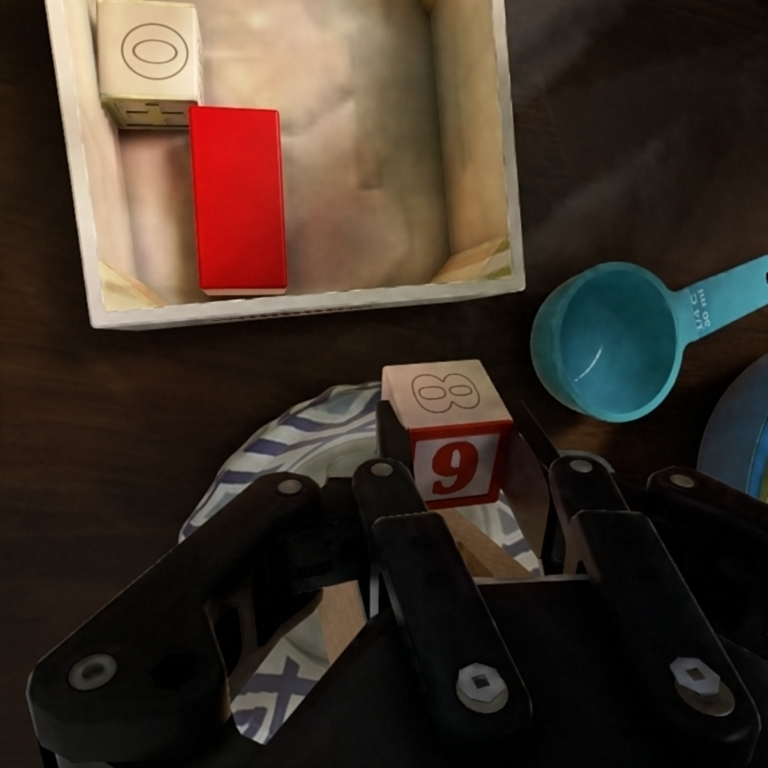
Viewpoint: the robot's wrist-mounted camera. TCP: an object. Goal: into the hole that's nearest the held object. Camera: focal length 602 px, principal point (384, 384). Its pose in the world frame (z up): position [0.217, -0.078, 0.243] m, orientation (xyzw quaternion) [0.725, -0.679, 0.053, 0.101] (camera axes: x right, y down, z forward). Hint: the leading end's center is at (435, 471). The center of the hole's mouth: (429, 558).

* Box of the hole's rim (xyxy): [369, 541, 497, 579]
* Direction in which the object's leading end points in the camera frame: [-0.04, 0.81, 0.58]
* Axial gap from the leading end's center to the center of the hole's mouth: 26 mm
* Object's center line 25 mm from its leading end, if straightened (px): (441, 386)
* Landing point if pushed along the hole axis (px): (428, 557)

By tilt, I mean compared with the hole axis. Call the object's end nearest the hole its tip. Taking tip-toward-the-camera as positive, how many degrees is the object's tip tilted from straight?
-32 degrees

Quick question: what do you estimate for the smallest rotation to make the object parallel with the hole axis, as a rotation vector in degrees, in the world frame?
[0, 31, -8]

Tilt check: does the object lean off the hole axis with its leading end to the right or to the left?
Left

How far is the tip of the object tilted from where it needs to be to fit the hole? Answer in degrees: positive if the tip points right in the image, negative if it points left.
-2°

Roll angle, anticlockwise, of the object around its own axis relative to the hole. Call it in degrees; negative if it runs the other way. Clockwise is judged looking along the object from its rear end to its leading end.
1

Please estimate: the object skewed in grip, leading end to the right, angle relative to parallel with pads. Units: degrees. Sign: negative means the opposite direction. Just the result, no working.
-1

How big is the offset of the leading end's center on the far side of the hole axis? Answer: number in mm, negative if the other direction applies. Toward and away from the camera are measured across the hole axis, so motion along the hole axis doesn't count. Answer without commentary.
0

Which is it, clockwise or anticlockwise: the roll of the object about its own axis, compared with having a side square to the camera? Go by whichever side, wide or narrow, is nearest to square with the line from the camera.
Anticlockwise

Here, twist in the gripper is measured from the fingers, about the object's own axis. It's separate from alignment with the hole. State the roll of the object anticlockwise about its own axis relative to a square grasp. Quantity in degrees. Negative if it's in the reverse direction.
8

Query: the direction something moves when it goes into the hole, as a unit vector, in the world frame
[-1.00, 0.00, 0.00]
